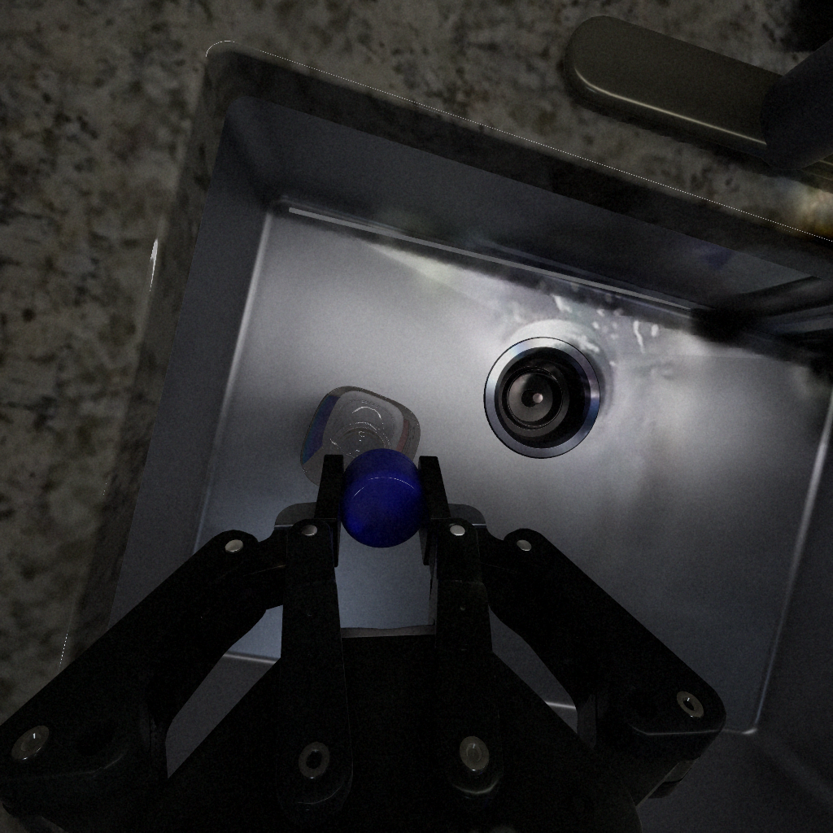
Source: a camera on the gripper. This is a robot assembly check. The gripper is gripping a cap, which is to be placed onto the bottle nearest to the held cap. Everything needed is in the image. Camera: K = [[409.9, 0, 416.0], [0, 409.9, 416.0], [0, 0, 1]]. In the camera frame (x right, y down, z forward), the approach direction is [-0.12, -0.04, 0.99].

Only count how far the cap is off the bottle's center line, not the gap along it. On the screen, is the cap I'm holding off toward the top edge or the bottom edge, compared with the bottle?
bottom

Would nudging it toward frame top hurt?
No

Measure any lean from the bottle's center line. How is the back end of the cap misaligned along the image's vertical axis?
Tilted down

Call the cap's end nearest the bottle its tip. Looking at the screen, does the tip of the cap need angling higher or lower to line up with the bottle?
Lower

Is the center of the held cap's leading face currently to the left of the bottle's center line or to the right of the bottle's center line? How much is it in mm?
right, 9.1 mm

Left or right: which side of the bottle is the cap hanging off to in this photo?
right

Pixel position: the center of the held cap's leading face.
(381, 484)

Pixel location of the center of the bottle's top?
(359, 458)

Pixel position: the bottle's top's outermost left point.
(332, 458)

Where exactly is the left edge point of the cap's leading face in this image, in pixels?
(341, 485)

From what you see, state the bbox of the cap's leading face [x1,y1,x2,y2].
[341, 448, 420, 519]

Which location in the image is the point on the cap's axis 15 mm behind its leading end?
(383, 503)

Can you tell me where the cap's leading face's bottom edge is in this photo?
(381, 519)

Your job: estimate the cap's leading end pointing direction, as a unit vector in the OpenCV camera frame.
[-0.11, -0.30, 0.95]

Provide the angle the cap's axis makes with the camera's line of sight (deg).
27°

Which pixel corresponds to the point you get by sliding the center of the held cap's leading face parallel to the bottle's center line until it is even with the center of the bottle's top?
(379, 471)
